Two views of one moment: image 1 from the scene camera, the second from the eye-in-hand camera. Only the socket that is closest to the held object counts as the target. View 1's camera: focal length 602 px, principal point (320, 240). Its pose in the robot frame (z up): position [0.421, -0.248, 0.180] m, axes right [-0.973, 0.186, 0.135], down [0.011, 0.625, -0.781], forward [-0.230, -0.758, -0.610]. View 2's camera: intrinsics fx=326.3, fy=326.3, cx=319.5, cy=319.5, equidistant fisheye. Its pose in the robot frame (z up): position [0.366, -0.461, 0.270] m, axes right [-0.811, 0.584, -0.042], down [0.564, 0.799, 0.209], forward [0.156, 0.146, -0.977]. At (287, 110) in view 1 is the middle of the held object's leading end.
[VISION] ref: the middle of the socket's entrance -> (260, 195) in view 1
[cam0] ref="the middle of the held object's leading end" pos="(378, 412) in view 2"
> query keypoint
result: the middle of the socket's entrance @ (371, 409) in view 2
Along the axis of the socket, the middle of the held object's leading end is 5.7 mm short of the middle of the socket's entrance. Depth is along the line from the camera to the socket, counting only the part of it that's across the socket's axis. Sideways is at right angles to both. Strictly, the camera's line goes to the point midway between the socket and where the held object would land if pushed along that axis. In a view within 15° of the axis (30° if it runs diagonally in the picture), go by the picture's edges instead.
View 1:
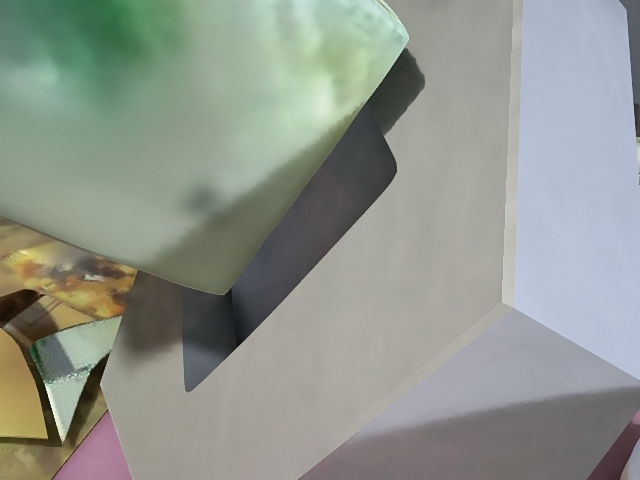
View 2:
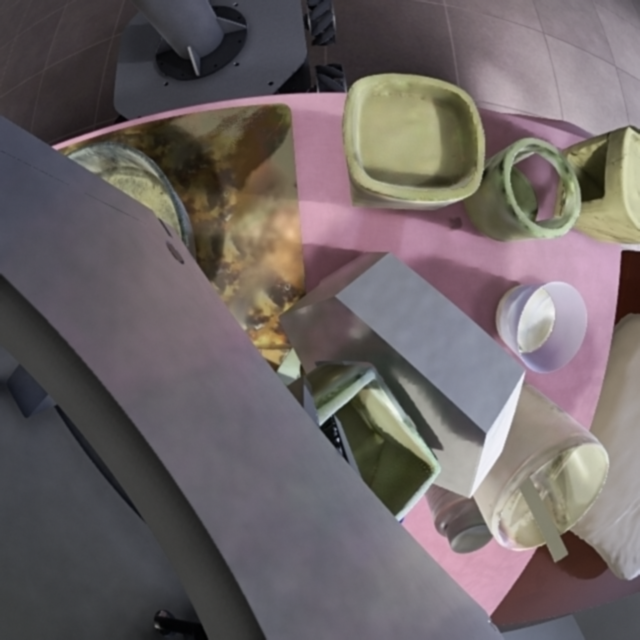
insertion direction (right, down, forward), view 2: [0.71, -0.59, 0.38]
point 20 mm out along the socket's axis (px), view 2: (348, 432)
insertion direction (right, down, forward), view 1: [0.76, 0.40, 0.52]
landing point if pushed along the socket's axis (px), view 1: (305, 122)
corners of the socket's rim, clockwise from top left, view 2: (311, 359), (372, 361), (440, 463), (371, 438)
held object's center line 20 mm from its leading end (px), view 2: (350, 437)
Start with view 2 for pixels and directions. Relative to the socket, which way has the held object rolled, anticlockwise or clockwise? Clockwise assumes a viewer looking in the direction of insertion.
anticlockwise
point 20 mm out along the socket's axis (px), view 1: (191, 157)
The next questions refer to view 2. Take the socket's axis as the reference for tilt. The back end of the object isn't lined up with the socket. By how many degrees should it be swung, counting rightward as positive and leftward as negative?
+3°
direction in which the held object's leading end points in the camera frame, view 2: [0.75, -0.57, 0.33]
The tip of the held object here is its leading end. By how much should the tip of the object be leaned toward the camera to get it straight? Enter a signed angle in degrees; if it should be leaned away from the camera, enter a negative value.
-2°
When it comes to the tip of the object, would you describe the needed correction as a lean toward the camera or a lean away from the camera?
Away
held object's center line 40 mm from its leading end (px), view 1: (129, 20)
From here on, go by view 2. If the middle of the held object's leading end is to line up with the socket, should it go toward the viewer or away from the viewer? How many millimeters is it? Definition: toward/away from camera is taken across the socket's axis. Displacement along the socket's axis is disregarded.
away, 20.8 mm
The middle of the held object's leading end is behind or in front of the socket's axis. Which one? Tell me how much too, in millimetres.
in front, 20.8 mm
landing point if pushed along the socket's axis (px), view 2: (384, 405)
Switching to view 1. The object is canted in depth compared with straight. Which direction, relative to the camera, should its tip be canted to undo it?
Away from the camera
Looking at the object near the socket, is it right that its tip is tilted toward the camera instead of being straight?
Yes
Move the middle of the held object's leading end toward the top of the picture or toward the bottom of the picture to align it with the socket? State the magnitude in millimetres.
down, 21.1 mm
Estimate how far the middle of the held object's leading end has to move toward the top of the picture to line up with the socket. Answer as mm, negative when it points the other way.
-21.1
